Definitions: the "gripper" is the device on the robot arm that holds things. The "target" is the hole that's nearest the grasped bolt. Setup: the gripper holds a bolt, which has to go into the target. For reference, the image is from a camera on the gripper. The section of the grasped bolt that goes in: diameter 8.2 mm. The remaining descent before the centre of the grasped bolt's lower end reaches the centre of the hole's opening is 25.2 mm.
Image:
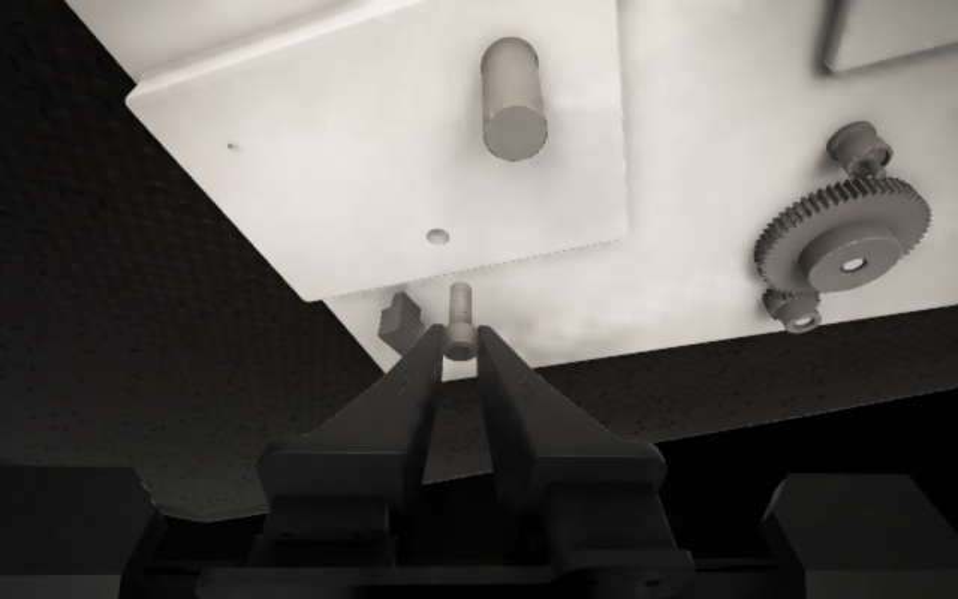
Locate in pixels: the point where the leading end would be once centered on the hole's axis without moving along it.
[434, 284]

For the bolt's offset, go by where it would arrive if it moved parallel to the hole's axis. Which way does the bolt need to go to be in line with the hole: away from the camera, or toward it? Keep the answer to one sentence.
It needs to go toward the camera.

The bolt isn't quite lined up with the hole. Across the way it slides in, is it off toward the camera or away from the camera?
away

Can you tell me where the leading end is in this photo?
[460, 288]

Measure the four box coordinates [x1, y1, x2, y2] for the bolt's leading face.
[450, 281, 471, 295]

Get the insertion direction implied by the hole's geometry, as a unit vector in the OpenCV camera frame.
[0.00, -0.77, 0.63]

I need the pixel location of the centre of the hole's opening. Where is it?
[438, 237]

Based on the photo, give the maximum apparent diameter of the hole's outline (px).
22

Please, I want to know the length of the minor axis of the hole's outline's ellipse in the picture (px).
16

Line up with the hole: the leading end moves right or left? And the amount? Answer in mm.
9.9 mm left

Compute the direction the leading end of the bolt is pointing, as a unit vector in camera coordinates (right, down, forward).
[-0.02, -0.77, 0.64]

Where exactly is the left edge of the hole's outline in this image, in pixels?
[426, 236]
